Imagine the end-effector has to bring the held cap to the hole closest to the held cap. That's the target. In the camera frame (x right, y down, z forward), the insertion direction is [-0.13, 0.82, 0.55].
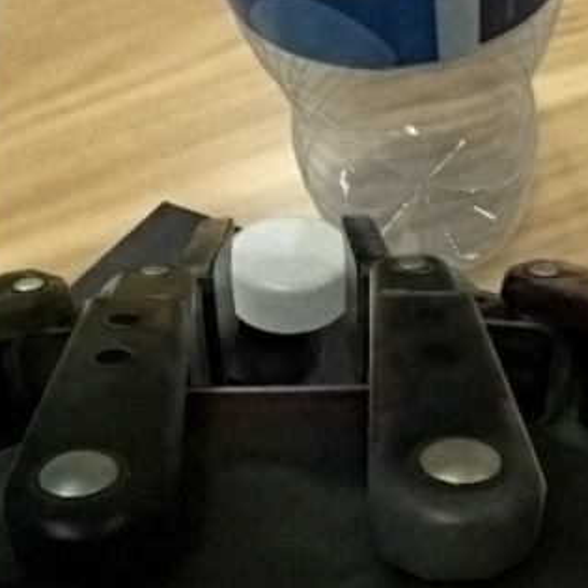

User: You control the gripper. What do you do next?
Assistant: Tilt the held cap's back end 10° to the right, pivoting on its leading end. Move the held cap 4 mm to the left and 1 mm nearer to the camera. Then guide it straight in.
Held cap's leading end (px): (290, 291)
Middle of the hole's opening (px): (264, 342)
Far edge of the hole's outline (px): (271, 303)
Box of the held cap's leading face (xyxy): [228, 255, 351, 333]
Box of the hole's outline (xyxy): [204, 302, 324, 386]
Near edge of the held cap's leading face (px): (284, 333)
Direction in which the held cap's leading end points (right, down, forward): [0.04, 0.83, 0.55]
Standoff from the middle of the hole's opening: 15 mm
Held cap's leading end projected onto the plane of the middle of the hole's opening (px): (281, 341)
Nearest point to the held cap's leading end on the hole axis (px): (272, 291)
